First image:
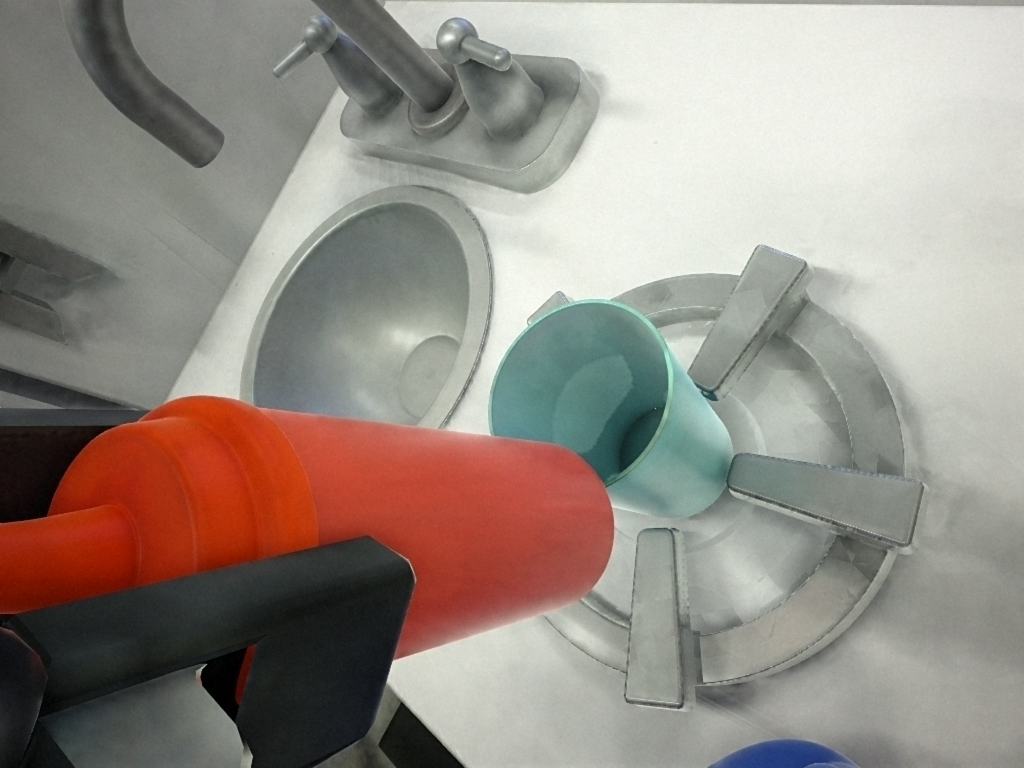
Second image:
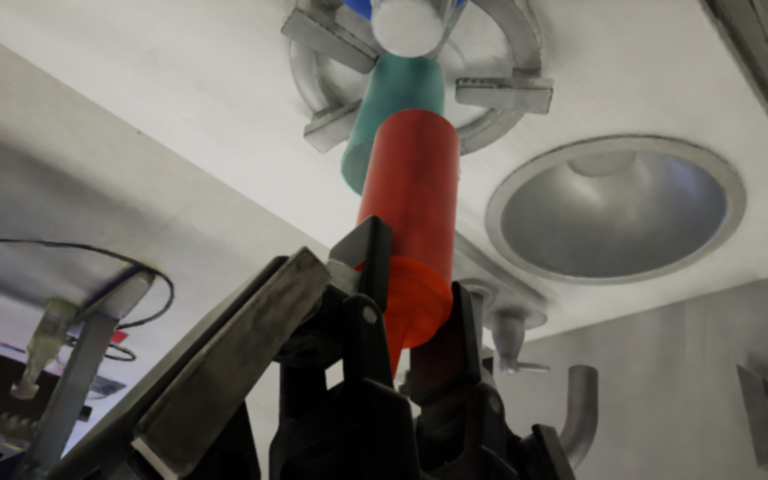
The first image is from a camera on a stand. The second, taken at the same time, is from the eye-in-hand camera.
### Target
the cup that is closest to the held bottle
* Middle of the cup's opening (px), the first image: (573, 393)
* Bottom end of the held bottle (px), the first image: (539, 524)
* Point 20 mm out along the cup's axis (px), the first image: (529, 365)
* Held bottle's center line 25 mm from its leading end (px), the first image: (476, 529)
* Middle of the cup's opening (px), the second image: (393, 174)
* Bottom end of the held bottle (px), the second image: (417, 144)
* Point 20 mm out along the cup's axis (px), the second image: (388, 208)
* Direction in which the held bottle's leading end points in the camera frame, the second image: [0.12, -0.68, 0.72]
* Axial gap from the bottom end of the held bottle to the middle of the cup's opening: 9.5 mm
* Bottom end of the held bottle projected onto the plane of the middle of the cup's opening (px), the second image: (419, 128)
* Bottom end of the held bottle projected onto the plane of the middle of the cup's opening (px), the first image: (560, 531)

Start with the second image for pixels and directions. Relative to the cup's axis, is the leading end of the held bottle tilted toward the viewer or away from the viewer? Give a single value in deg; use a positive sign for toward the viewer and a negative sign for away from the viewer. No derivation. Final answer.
-12

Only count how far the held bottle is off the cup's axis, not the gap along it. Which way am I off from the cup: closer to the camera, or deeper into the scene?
Closer to the camera.

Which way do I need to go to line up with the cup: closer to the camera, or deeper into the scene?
Deeper into the scene.
